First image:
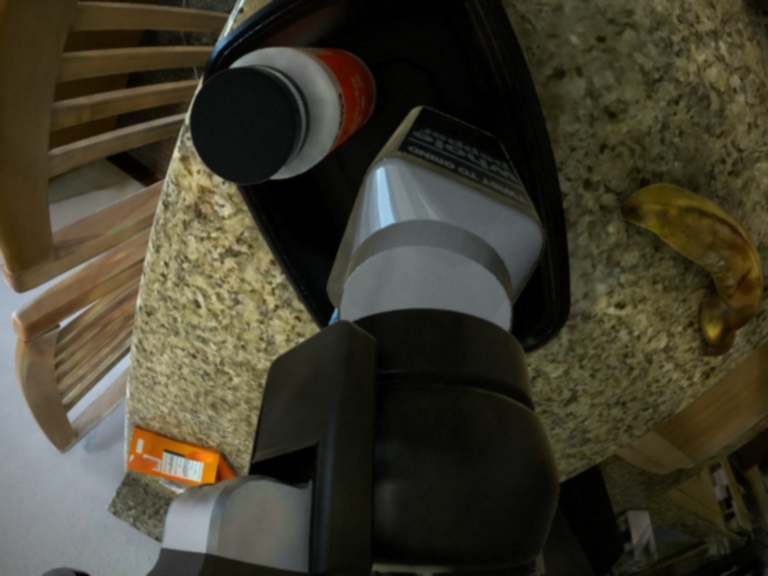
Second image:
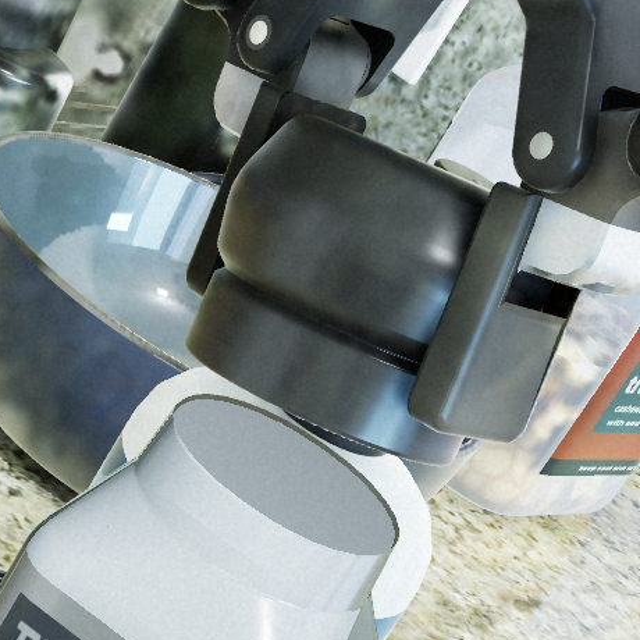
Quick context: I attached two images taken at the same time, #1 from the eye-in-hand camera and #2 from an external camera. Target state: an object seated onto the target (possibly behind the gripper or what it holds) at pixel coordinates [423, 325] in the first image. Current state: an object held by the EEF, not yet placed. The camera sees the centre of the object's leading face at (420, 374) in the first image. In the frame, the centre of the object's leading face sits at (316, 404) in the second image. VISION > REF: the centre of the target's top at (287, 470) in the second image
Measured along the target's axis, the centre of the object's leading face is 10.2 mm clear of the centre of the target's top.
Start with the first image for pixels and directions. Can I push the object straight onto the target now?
Not yet. Tilt the object's tail end 6 degrees to the left and 13 degrees toward the viewer, pivoting on its leading end. Shift the object 0.9 mm to the left and 6.0 mm toward the viewer. Then guide it straight on.
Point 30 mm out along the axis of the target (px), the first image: (408, 429)
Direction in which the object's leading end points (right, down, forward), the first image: [0.06, -0.72, 0.69]
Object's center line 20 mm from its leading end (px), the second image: (366, 291)
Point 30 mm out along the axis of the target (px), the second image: (383, 319)
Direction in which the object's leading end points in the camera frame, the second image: [-0.39, 0.91, 0.14]
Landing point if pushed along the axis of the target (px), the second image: (284, 453)
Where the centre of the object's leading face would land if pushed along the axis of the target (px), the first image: (424, 344)
